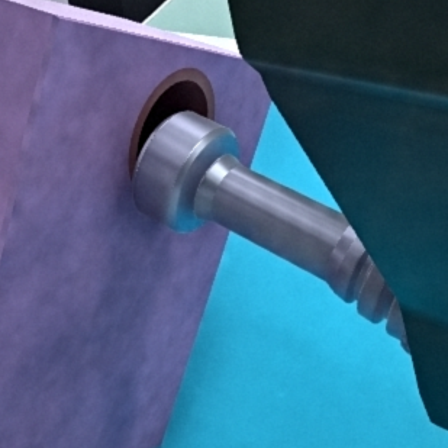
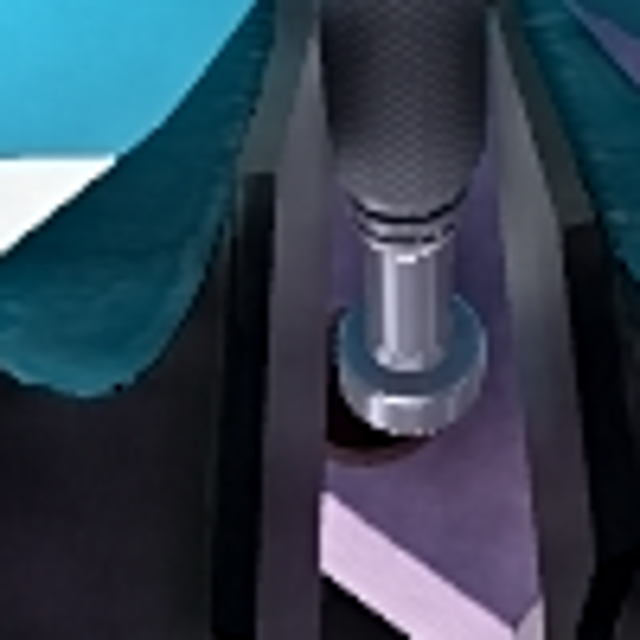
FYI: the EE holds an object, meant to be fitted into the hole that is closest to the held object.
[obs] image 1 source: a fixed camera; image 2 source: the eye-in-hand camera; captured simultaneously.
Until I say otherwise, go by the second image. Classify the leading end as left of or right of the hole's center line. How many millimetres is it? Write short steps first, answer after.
Leading end at [411, 375], hole at [365, 383]
Gap along the axis ≈ 2.5 mm
Pushed straight in, it lands at [411, 383]
Its miss has a component of 46.1 px right
Scale that way ≈ 8.24 px/mm
Offset = 46.1 / 8.24 = 5.6 mm
=> right, 5.6 mm
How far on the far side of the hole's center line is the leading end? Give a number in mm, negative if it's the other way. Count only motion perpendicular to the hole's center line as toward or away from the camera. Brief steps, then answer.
The second image: leading end at [411, 375], hole at [365, 383]
The first image: leading end at [163, 161], hole at [173, 136]
Let g be the gap along the axis, d the offset away from the second image's camera, and s the offset to the right in the second image
s ≈ 5.6 mm
In the second image it looks 0.5 mm out along the axis: 0.41 g + 0.91 d - 0.03 s = 0.5
In the first image it looks 0.0 mm out along the axis: 0.84 g + 0.42 d - 0.35 s = 0.0
Solving: g = 2.5 mm, d = -0.4 mm
=> -0.4
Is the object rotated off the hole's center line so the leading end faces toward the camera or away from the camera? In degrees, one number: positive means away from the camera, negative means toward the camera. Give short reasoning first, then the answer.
If it were straight, the object would be seen about 24° from end-on
It's seen about 31° from end-on
Its rear end leans 31 - 24 = 7° away from the camera, so its leading end points toward the camera
=> -7
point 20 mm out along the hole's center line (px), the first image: [281, 177]
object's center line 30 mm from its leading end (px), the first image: [336, 248]
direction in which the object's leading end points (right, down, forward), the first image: [-0.76, -0.46, 0.47]
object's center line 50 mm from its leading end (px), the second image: [403, 104]
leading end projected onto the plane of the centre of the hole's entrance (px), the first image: [151, 156]
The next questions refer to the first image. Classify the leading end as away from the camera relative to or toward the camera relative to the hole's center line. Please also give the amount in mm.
toward, 3.8 mm
